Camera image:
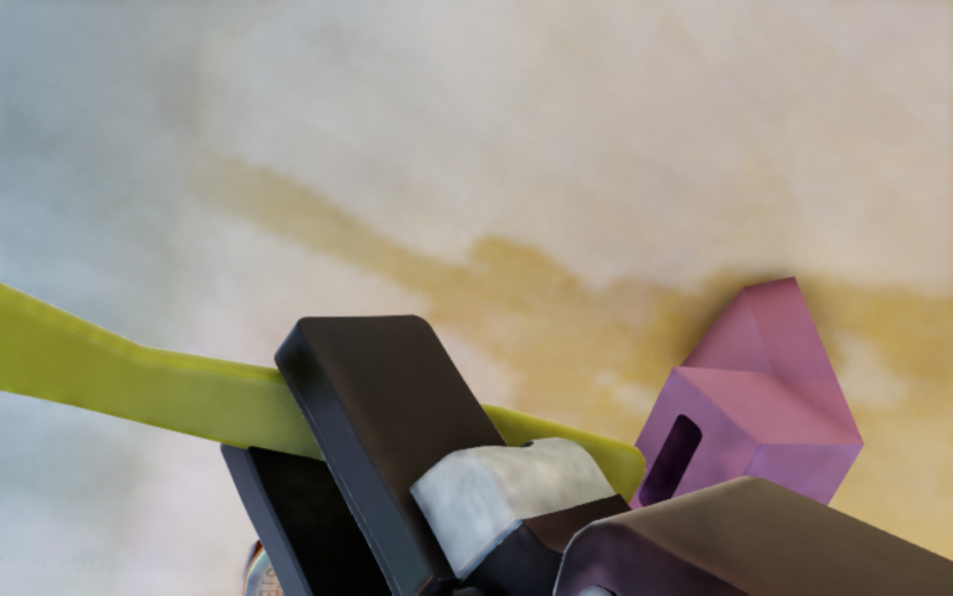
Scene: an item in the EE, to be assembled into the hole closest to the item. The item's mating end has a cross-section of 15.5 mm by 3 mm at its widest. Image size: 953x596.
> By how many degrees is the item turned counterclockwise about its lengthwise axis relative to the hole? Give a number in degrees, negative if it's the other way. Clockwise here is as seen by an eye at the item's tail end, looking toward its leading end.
2

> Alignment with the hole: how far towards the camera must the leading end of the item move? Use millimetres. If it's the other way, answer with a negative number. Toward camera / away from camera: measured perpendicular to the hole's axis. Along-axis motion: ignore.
-2.3

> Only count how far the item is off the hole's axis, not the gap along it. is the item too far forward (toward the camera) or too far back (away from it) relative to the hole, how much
too far forward, 2.3 mm

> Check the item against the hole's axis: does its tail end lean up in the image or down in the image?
Up

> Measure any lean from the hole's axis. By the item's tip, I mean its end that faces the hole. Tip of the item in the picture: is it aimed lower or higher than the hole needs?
lower

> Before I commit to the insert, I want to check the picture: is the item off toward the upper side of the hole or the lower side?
It's off toward the lower side in the picture.

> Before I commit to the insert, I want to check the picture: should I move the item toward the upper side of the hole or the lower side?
Move it toward the upper side in the picture.

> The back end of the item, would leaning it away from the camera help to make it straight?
No

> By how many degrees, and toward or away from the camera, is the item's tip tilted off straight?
2 degrees, toward the camera.

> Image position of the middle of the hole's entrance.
[669, 467]

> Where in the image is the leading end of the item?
[633, 488]

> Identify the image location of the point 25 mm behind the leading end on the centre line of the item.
[505, 459]

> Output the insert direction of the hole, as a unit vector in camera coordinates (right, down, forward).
[0.83, 0.09, 0.55]

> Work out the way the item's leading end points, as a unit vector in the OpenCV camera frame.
[0.84, 0.27, 0.47]

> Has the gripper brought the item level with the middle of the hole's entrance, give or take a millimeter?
No

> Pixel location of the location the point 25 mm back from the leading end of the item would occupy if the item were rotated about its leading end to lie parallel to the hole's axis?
[507, 491]

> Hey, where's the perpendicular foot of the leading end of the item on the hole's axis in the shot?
[622, 467]

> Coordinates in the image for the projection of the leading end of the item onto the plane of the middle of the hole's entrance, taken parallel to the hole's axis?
[680, 486]
